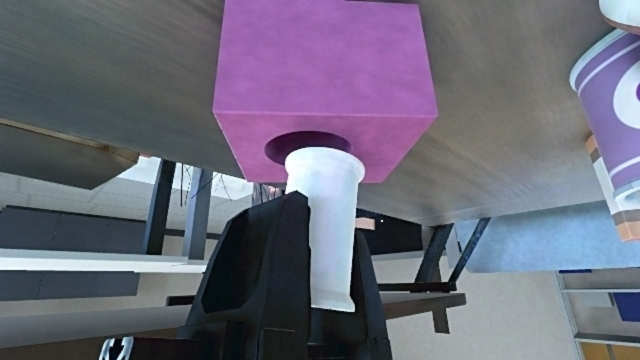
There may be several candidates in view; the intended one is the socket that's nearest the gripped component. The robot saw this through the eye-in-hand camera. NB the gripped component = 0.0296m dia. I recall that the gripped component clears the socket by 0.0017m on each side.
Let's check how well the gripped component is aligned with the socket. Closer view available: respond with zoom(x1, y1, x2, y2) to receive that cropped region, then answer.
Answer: zoom(210, 100, 410, 300)
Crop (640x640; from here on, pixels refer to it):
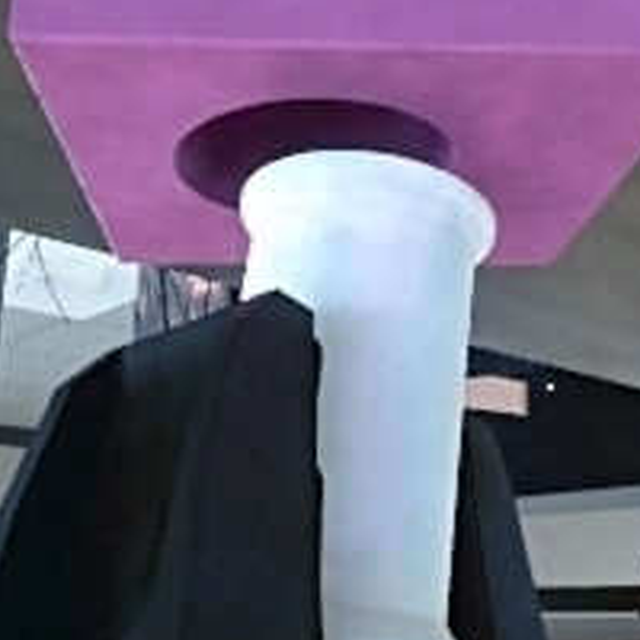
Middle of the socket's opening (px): [315, 167]
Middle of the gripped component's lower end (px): [367, 215]
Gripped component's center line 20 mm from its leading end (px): [345, 379]
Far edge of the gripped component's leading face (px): [364, 266]
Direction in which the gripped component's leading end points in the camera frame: [0.12, -0.90, 0.41]
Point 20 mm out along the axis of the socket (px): [317, 331]
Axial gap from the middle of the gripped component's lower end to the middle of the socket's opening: 5.9 mm
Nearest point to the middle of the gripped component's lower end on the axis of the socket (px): [316, 213]
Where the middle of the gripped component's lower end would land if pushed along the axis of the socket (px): [366, 169]
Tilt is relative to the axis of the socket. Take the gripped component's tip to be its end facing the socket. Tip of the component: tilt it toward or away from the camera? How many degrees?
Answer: Toward, 4.7°
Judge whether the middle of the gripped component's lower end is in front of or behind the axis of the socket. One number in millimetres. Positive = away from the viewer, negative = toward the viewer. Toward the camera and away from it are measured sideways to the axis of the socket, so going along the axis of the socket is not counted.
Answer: 0.9
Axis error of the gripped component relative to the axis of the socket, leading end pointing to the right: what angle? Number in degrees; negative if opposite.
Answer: 8.5
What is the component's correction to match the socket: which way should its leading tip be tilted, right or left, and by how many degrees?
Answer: Left, 8.5 degrees
